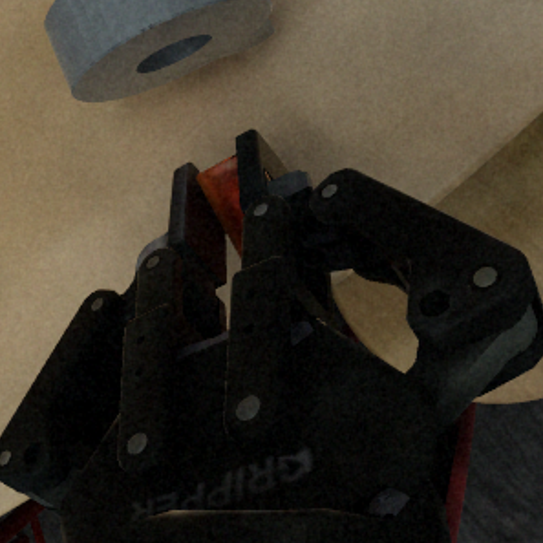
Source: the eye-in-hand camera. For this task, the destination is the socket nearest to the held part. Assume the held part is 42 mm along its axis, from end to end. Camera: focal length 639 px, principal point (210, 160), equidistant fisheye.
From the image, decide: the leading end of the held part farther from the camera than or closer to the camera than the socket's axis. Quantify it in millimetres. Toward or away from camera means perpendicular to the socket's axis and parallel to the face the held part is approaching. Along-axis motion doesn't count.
Farther, 14 mm

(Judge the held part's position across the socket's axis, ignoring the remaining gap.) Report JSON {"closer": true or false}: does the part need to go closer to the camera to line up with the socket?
{"closer": true}

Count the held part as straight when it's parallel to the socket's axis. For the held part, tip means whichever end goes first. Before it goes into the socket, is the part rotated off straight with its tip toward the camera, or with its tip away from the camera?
It's rotated with its tip toward the camera.

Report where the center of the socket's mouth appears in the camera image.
(174, 53)

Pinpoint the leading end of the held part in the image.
(223, 160)

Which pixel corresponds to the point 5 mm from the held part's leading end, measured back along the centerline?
(231, 174)

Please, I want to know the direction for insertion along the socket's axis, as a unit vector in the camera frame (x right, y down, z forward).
[-0.42, -0.90, 0.09]

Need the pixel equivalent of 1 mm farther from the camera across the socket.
0.9

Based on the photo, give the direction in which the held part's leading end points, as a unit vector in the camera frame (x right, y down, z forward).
[-0.47, -0.88, -0.03]

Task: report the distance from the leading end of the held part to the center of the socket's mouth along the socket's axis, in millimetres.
33 mm

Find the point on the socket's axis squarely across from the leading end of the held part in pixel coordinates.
(222, 156)

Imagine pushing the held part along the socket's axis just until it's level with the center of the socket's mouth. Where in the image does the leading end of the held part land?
(178, 64)

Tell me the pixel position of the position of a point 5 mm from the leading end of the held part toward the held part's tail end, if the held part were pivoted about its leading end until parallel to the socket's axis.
(230, 175)
